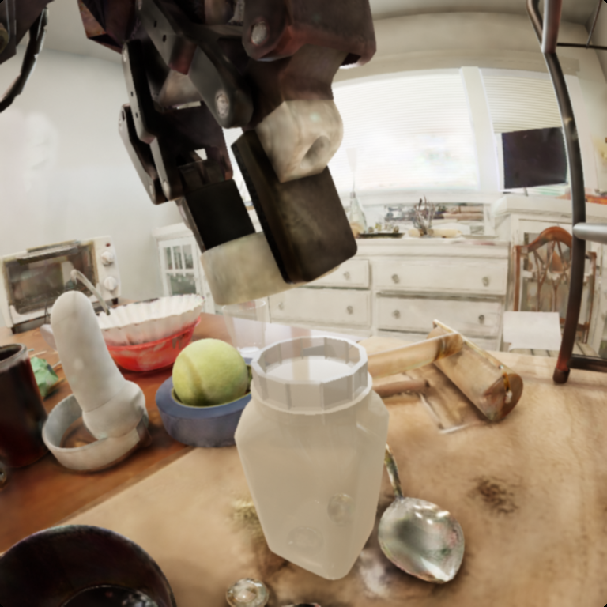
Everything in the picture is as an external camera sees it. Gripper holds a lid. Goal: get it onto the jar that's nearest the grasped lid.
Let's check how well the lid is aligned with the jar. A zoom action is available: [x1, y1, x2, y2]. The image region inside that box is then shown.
[170, 170, 420, 420]
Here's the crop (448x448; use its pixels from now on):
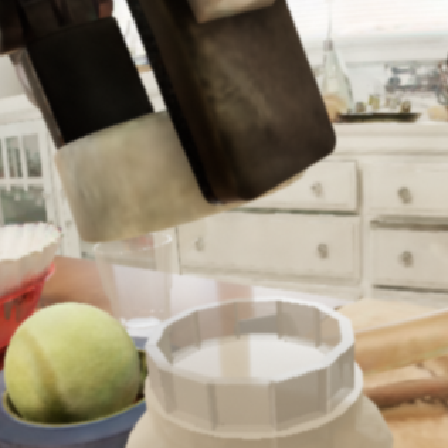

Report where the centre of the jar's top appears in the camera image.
(249, 333)

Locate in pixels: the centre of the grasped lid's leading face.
(193, 205)

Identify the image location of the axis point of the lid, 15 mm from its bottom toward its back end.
(168, 122)

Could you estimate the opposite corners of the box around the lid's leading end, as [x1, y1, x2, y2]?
[81, 171, 308, 245]

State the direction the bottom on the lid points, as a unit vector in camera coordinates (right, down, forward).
[0.28, 0.94, 0.20]

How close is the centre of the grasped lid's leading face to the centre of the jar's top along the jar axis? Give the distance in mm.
20.8 mm

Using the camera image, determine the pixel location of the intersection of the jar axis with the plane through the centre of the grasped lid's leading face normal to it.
(240, 211)

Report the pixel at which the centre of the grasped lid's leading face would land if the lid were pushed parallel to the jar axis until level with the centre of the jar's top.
(204, 317)

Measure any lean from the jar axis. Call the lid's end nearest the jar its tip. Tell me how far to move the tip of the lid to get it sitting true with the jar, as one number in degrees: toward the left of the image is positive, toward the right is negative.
12°

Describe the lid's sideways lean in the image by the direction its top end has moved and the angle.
Left, 12°

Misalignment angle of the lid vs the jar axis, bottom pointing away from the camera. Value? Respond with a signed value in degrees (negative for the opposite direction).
-3

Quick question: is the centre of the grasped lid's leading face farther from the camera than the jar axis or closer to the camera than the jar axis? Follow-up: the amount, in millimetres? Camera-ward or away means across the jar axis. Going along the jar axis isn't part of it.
farther, 8.7 mm

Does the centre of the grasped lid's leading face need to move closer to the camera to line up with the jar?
yes

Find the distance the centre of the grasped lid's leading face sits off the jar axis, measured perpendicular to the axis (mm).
11.6 mm

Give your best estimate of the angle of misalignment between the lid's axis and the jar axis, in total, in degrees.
12 degrees
